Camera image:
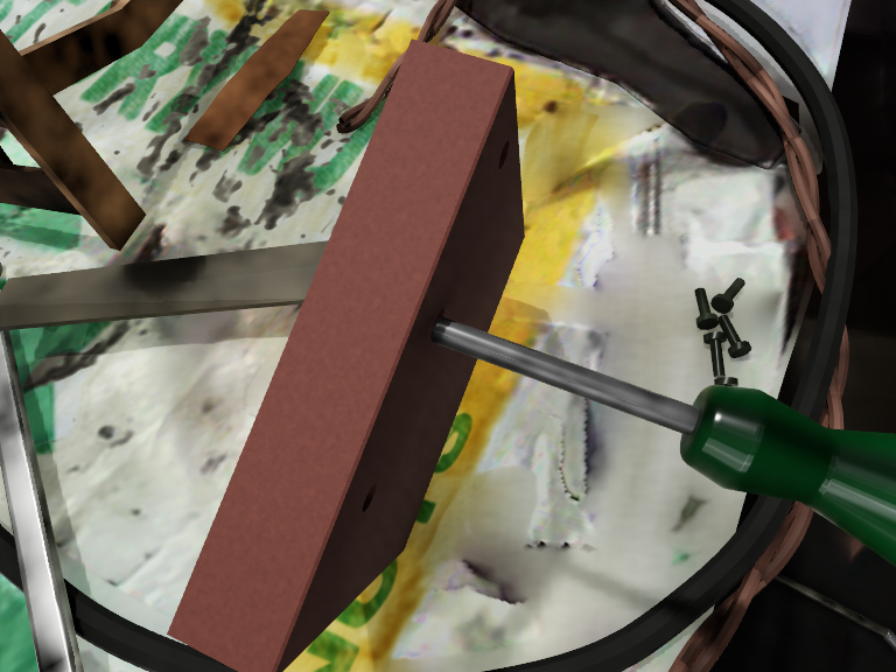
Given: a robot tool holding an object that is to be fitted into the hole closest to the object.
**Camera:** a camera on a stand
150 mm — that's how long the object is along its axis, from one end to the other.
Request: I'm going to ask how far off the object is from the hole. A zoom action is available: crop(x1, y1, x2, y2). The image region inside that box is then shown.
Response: crop(420, 220, 630, 430)
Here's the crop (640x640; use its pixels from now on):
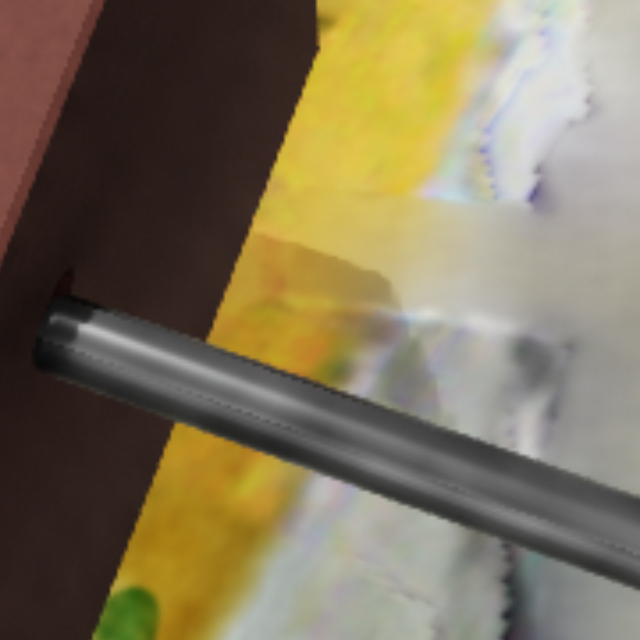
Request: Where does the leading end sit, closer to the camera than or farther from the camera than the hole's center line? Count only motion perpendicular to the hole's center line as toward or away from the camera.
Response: closer
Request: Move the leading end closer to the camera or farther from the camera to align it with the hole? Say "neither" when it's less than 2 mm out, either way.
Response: farther
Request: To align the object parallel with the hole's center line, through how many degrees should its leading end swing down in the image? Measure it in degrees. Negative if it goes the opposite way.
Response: -1
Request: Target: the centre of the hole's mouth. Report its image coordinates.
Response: (56, 310)
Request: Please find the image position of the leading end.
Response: (44, 329)
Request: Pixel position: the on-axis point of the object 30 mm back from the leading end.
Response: (513, 497)
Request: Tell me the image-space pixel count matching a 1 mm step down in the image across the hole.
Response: 15.1
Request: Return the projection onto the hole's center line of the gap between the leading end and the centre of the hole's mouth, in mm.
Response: 1.4 mm
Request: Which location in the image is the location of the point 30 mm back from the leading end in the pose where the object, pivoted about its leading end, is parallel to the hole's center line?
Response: (510, 503)
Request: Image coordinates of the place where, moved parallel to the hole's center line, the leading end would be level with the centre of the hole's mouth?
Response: (23, 321)
